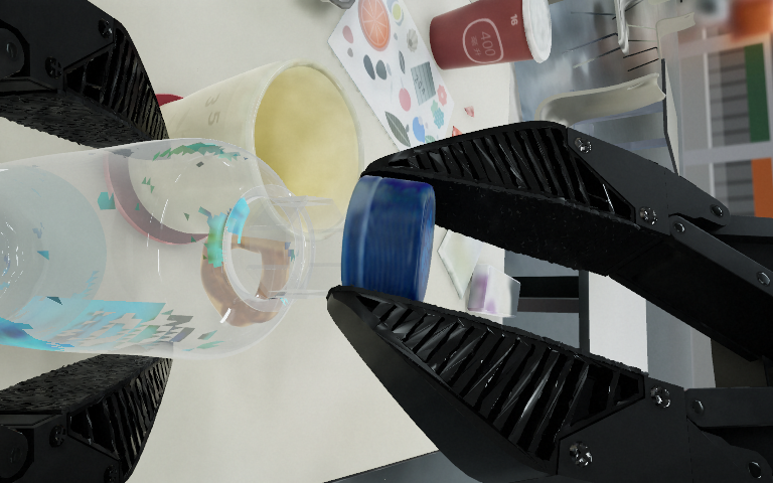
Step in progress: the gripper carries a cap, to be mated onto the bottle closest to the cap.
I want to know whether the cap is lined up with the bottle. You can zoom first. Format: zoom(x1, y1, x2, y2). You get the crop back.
zoom(280, 110, 500, 330)
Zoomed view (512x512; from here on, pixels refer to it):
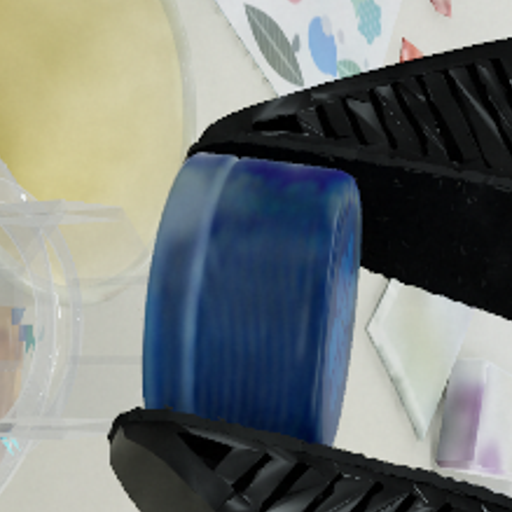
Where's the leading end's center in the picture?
[183, 304]
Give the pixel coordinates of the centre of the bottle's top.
[94, 319]
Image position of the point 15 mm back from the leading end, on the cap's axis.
[327, 320]
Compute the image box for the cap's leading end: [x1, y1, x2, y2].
[140, 153, 217, 455]
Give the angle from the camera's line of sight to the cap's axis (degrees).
77 deg
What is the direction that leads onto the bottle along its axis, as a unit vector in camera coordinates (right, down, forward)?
[-0.85, 0.02, 0.53]
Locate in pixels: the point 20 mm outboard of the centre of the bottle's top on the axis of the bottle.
[259, 315]
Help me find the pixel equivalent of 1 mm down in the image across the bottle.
9.7
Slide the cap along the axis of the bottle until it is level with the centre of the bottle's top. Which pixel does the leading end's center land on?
[122, 306]
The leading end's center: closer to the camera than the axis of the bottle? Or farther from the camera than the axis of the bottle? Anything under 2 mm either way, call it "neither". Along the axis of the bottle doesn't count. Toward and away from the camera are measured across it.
farther
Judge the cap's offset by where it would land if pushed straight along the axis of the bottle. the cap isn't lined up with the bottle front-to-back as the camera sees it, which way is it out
back, away from the camera
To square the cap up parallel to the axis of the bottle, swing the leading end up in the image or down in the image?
down
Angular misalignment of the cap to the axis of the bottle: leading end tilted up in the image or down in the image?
up
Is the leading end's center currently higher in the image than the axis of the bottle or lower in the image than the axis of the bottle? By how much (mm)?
higher, 1.3 mm
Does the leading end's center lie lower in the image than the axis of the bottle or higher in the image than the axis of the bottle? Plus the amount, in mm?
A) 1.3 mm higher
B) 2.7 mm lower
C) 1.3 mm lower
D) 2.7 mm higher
A
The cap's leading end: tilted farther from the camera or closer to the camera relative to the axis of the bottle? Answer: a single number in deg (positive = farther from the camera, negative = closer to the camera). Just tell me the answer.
-22
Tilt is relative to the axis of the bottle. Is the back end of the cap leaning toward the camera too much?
No
